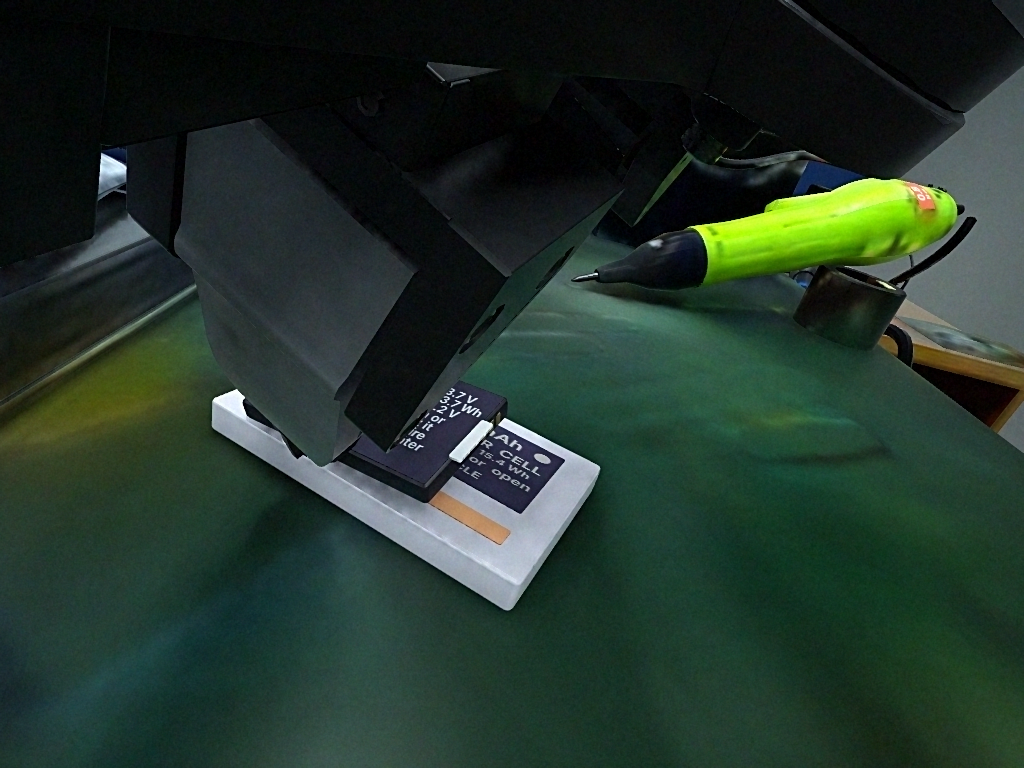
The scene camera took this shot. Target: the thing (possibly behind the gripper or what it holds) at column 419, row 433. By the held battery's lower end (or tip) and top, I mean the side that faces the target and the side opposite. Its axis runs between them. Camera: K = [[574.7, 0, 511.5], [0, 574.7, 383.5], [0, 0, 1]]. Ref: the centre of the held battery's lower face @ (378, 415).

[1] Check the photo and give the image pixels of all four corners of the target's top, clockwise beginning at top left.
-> (207, 397), (356, 339), (604, 465), (520, 586)
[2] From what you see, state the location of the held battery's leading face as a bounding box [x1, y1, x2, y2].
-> [244, 349, 510, 507]
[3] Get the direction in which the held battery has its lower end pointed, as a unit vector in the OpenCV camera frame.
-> [-0.02, 0.79, 0.61]
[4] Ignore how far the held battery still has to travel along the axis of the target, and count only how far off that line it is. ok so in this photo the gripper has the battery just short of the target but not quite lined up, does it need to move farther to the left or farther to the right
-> farther to the right
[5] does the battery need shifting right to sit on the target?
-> yes
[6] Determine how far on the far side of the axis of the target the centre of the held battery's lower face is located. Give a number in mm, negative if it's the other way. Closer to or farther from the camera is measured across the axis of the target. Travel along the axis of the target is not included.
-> -6.3
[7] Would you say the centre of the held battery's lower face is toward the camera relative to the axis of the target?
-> Yes
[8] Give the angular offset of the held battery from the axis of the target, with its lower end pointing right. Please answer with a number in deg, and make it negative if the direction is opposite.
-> 14.1
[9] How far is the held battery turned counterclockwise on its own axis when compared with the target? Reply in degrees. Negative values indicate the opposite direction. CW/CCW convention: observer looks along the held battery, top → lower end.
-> -1.4
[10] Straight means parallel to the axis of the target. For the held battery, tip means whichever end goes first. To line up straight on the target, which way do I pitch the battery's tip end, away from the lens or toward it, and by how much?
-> Toward the lens, 8.6°
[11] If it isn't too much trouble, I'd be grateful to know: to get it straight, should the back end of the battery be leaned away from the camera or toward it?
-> Away
